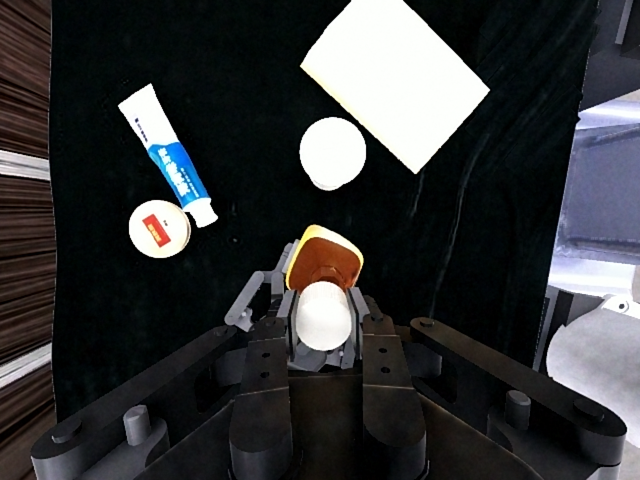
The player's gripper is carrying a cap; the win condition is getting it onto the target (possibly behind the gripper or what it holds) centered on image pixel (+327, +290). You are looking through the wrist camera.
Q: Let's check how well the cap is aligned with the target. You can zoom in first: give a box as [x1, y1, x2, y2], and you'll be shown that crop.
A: [260, 250, 360, 350]
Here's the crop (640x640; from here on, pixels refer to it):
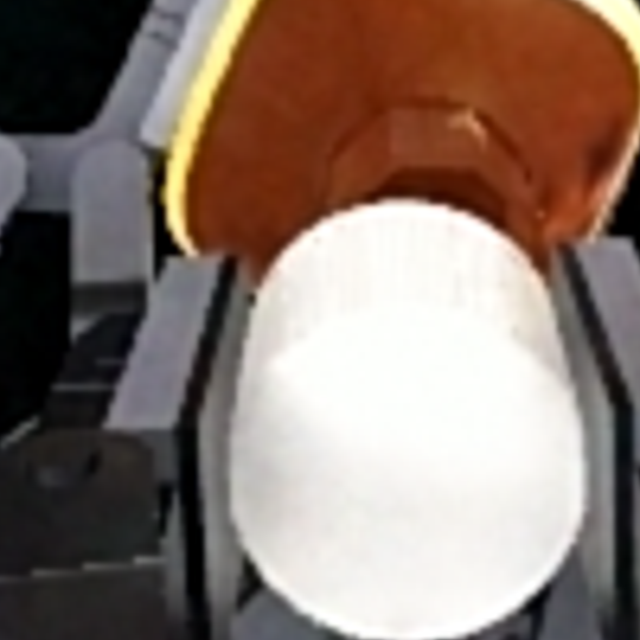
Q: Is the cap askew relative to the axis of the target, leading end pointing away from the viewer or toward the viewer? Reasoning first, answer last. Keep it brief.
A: Leading end at x=402, y=350
20 mm back along its center line: x=407, y=451
If it were straight, that would be at x=409, y=434
The difference has a component of 16.2 px away from the viewer
At about 11.83 px/mm, that's 16.2 / 11.83 = 1.4 mm
Its tail end leans asin(1.4 / 20) = 4° that way, so its leading end points toward the viewer
Answer: toward
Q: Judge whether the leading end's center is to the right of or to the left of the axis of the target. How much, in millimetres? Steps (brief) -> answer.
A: Leading end at x=402, y=350, target at x=434, y=260
Gap along the axis ≈ 14.8 mm
Pushed straight on, it lands at x=398, y=300
Its miss has a component of 40.9 px to the left
Scale that way ≈ 9.83 px/mm
Offset = 40.9 / 9.83 = 4.2 mm
Answer: 4.2 mm left
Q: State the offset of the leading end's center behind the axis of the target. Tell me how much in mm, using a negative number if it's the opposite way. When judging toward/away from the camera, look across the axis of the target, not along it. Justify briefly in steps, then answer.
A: Leading end at x=402, y=350, target at x=434, y=260
Gap along the axis ≈ 14.8 mm
Pushed straight on, it lands at x=398, y=300
Its miss has a component of 35.6 px away from the viewer
Scale that way ≈ 9.58 px/mm
Offset = 35.6 / 9.58 = 3.7 mm
Answer: 3.7
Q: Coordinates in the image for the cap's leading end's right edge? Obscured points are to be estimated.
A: x=557, y=332
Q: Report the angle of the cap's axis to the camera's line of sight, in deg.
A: 24
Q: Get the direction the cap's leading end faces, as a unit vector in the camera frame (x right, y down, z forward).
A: [-0.01, -0.17, 0.99]
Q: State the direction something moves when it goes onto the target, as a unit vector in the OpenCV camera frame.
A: [-0.02, -0.10, 0.99]
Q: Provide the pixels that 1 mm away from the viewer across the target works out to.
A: 9.6
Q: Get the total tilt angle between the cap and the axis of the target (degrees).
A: 4
